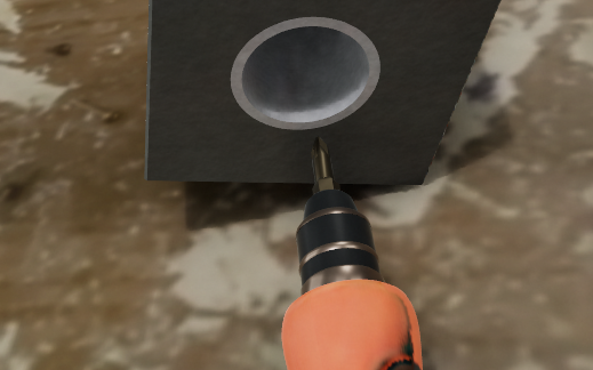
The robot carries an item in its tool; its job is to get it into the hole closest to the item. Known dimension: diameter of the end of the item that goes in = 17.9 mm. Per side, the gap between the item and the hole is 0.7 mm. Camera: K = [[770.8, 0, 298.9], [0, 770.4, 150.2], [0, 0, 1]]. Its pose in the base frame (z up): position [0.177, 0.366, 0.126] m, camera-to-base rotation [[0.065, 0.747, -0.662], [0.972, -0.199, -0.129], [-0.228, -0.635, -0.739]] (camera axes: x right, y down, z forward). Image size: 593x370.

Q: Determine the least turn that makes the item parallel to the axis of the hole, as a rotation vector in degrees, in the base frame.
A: [0, -1, 1]

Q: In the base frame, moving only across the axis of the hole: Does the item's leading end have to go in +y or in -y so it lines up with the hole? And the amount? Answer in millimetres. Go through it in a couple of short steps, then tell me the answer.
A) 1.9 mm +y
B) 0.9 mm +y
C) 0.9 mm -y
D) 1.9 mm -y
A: Move right ≈ -0.1 mm, along [-0.05, 0.99, -0.09]
Move away from the camera ≈ -11.5 mm, along [0.00, -0.09, -1.00]
y: -0.1 × 0.99 + -11.5 × -0.09 = 0.9 mm
So: B

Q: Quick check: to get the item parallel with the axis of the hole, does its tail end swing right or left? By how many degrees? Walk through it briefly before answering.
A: Leading end at [317, 137]
30 mm back along its center line: [345, 302]
If it were straight, that would be at [347, 299]
The difference has a component of 2.6 px left
At about 7.44 px/mm, that's 2.6 / 7.44 = 0.3 mm
Its tail end leans asin(0.3 / 30) = 1° that way, so its leading end points right
So: 1° right

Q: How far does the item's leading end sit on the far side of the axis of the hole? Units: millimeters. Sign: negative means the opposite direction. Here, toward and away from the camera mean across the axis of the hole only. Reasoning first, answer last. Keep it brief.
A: Leading end at [317, 137], hole at [305, 77]
Gap along the axis ≈ 2.1 mm
Pushed straight in, it lands at [316, 128]
Its miss has a component of 52.3 px away from the camera
Scale that way ≈ 4.54 px/mm
Offset = 52.3 / 4.54 = 11.5 mm
So: 11.5

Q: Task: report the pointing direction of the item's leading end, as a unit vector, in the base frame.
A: [-1.00, -0.04, 0.02]

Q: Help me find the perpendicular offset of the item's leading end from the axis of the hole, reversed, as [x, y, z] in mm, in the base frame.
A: [0.0, 0.9, 11.5]
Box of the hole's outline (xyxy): [241, 26, 369, 122]
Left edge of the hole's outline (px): [242, 88]
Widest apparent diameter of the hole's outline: 129 px
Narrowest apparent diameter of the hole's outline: 95 px
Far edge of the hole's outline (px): [313, 121]
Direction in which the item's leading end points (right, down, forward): [-0.11, -0.75, 0.65]
